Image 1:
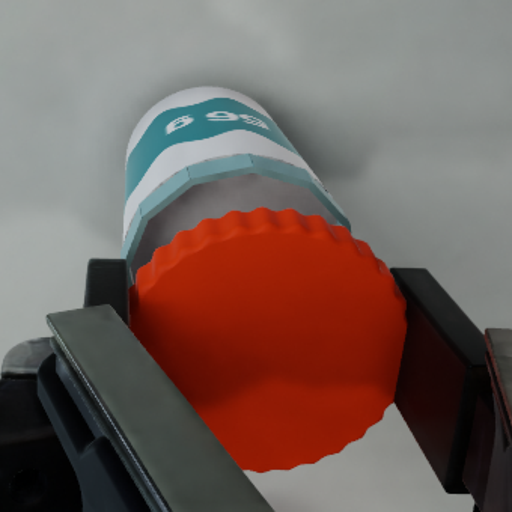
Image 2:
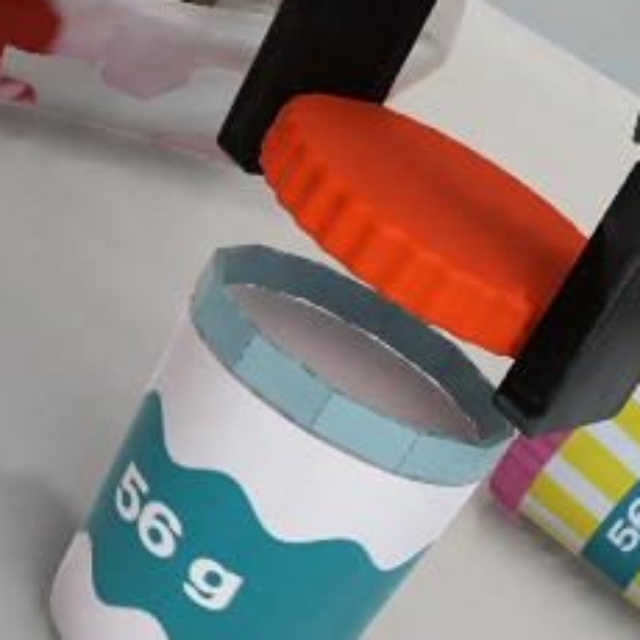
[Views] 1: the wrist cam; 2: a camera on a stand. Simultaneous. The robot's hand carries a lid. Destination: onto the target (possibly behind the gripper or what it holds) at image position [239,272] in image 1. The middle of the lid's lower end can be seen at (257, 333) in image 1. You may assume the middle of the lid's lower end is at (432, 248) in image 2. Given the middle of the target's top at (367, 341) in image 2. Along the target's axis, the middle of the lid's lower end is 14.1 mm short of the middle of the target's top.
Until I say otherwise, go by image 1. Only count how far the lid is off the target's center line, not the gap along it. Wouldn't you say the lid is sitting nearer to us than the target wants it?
No
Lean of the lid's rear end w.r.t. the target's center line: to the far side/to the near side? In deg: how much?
4 degrees to the near side
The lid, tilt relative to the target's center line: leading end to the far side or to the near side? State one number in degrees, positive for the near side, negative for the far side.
-4
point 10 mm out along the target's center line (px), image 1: (248, 301)
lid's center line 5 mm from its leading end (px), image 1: (262, 349)
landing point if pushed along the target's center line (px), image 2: (378, 336)
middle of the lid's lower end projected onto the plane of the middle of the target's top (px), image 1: (244, 289)
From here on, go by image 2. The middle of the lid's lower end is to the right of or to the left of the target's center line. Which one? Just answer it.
right
